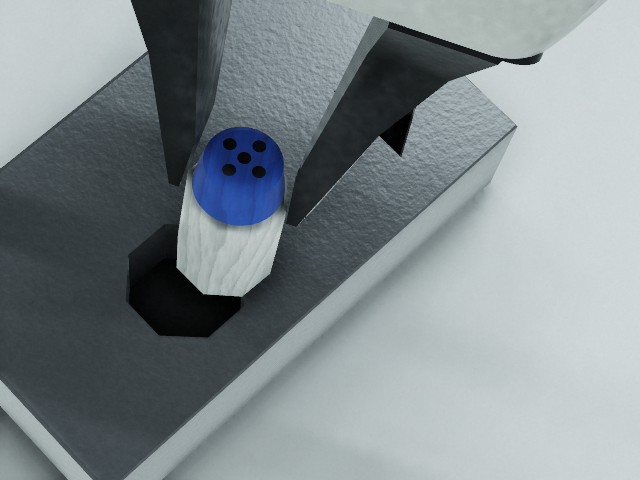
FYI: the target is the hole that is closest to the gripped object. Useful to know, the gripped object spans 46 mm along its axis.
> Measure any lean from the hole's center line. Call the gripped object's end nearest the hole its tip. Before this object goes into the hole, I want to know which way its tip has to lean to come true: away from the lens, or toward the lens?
Away from the lens

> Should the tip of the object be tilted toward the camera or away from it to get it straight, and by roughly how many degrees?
Away from the camera, 8.1°

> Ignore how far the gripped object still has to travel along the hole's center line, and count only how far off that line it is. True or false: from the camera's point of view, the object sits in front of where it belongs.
False

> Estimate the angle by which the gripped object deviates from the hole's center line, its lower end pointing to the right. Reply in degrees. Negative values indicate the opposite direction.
-2.9
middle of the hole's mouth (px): (186, 280)
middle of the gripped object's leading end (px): (223, 256)
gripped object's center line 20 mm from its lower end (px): (231, 216)
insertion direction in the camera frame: [-0.09, 0.34, 0.94]
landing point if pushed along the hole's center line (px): (223, 258)
